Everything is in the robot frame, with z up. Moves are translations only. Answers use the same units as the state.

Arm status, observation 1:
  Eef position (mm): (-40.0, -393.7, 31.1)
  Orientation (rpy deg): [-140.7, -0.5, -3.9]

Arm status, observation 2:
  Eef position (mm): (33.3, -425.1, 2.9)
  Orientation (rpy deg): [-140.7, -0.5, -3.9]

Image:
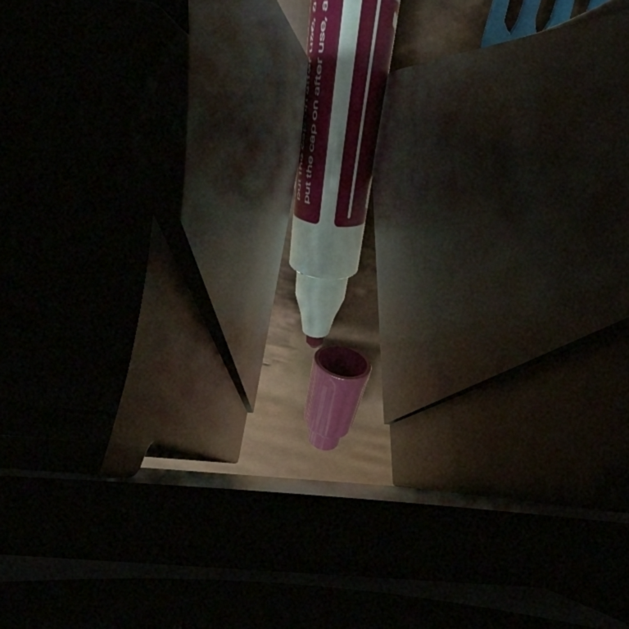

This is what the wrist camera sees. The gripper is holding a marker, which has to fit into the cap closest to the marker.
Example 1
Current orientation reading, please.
[-140.7, -0.5, -3.9]
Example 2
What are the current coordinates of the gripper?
(33.3, -425.1, 2.9)
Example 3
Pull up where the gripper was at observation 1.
(-40.0, -393.7, 31.1)
